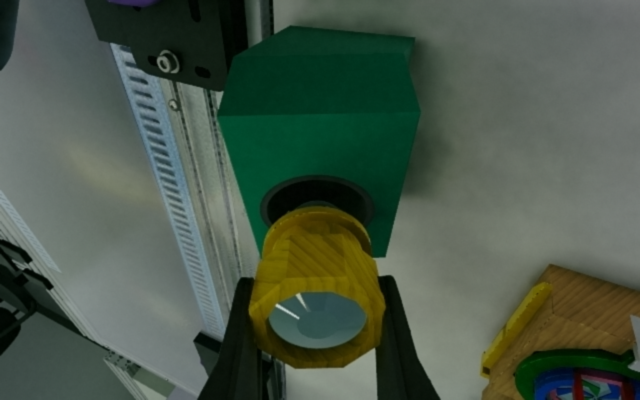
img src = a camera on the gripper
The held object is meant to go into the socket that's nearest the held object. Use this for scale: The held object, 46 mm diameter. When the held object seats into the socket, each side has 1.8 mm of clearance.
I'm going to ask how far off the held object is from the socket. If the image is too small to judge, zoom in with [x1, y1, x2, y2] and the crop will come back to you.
[240, 110, 530, 400]
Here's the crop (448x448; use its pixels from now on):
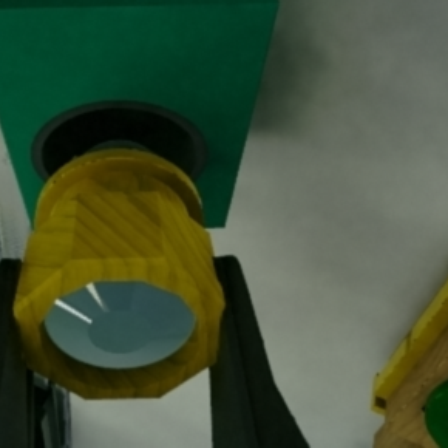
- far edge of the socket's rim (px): (119, 201)
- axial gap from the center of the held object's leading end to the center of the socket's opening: 5.9 mm
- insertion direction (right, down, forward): [0.00, -0.78, 0.63]
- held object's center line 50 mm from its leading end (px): (119, 296)
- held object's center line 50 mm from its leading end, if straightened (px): (118, 336)
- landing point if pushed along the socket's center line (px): (119, 160)
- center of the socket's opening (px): (119, 160)
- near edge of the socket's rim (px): (119, 108)
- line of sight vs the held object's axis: 34°
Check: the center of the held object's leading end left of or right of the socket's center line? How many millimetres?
left, 0.1 mm
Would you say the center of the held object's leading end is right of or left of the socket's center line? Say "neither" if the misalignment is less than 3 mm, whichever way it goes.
neither
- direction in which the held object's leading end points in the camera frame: [-0.01, -0.51, 0.86]
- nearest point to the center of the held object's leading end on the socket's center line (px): (119, 175)
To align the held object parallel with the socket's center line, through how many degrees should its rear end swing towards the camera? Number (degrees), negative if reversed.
-21
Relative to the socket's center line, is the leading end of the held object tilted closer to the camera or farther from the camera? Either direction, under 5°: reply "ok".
farther
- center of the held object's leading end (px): (119, 175)
